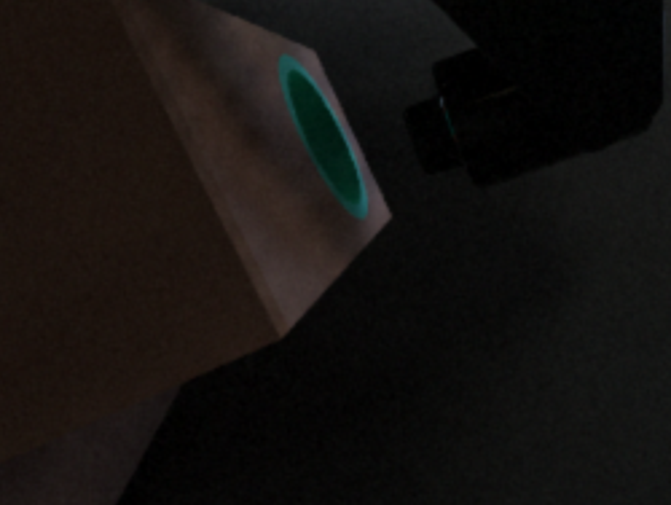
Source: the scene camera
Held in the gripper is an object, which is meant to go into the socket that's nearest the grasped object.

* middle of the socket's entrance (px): (327, 137)
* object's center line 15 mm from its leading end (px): (522, 104)
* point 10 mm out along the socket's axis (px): (399, 105)
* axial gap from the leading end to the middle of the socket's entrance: 9.5 mm
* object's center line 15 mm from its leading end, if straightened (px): (519, 97)
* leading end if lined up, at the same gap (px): (395, 107)
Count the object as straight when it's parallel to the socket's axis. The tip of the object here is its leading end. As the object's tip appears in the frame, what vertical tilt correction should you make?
Tip tilted down
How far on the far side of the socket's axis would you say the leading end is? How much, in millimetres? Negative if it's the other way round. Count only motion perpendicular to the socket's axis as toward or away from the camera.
2.5
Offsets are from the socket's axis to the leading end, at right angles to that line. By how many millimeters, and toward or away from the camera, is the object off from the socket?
2.5 mm away from the camera.
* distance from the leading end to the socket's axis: 5.8 mm
